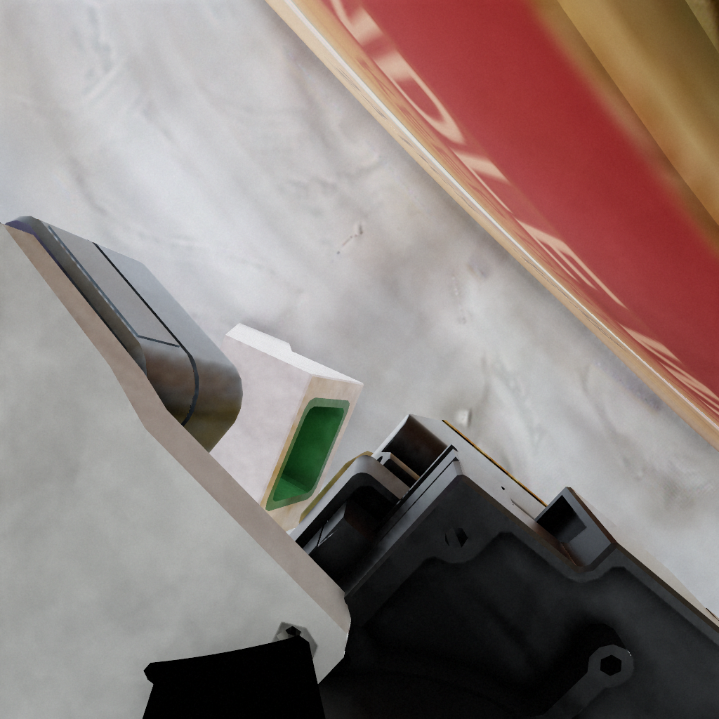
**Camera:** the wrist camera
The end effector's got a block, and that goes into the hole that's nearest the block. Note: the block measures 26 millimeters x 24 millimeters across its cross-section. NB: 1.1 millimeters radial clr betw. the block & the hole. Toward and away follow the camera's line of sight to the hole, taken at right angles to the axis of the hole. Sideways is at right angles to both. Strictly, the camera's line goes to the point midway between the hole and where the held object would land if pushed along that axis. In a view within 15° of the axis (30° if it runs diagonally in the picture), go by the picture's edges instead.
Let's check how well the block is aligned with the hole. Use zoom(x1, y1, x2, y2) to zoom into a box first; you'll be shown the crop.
zoom(220, 330, 440, 550)
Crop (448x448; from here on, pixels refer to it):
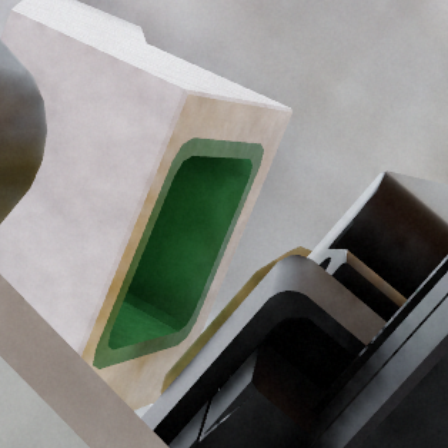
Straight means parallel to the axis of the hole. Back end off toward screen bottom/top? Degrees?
Toward screen bottom, 16°
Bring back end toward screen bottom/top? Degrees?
Toward screen top, 16°
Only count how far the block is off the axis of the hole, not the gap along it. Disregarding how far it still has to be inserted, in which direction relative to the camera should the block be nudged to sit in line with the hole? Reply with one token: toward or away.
toward
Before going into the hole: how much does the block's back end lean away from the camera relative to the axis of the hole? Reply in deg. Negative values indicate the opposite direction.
13
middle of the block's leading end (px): [228, 310]
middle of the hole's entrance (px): [185, 249]
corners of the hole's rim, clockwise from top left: [182, 155], [257, 159], [187, 329], [102, 353]
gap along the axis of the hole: 7.0 mm
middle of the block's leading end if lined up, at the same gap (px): [226, 270]
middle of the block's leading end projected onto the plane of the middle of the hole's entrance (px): [189, 289]
